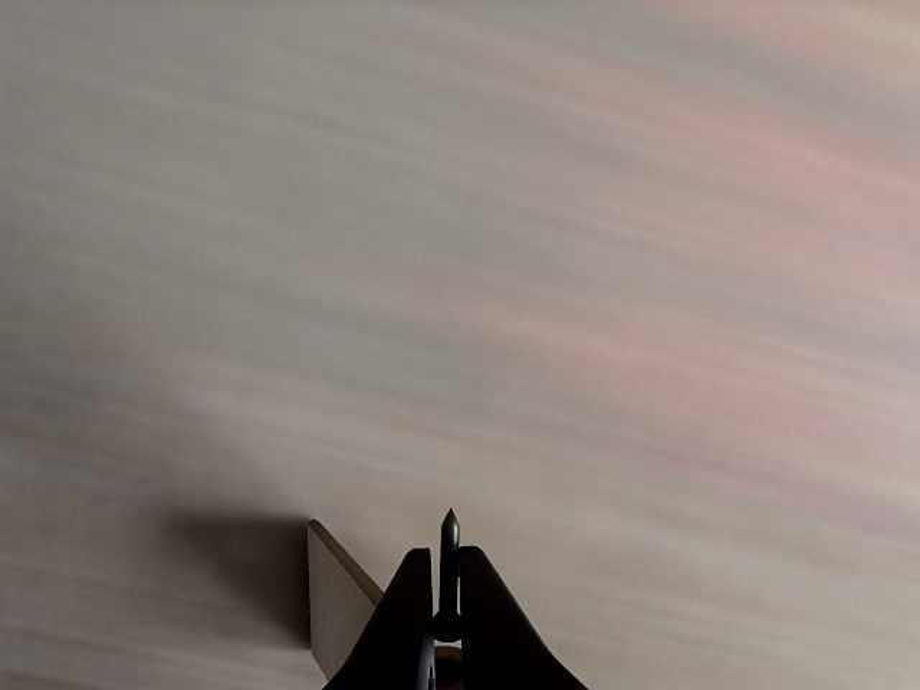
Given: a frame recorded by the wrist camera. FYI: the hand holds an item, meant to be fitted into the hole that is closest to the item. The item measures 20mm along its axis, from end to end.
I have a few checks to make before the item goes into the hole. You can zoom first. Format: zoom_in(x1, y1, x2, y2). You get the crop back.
zoom_in(330, 430, 590, 690)
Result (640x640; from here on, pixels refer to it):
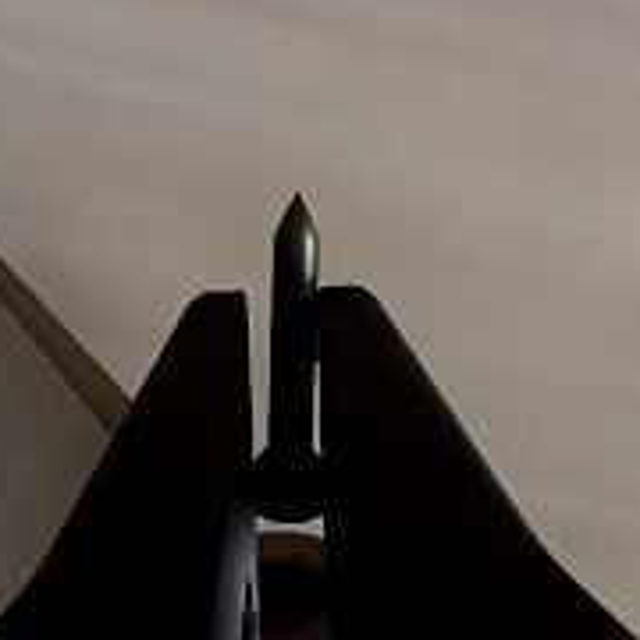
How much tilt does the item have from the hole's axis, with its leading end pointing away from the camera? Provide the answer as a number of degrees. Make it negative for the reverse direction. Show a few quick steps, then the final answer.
Leading end at [288, 493]
20 mm back along its center line: [297, 190]
If it were straight, that would be at [294, 194]
The difference has a component of 4.1 px further from the camera
At about 8.11 px/mm, that's 4.1 / 8.11 = 0.5 mm
Its back end leans asin(0.5 / 20) = 1° that way, so its leading end points nearer to the camera
Final answer: -1
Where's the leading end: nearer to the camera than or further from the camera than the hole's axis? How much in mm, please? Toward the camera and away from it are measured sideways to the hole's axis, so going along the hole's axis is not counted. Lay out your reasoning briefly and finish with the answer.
Leading end at [288, 493], hole at [280, 596]
Gap along the axis ≈ 8.9 mm
Pushed straight in, it lands at [285, 617]
Its miss has a component of 21.5 px nearer to the camera
Scale that way ≈ 11.12 px/mm
Offset = 21.5 / 11.12 = 1.9 mm
Final answer: nearer, 1.9 mm
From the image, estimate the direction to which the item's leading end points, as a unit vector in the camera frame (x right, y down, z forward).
[-0.03, 0.97, 0.23]
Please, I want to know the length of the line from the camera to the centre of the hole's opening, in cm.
12.4 cm
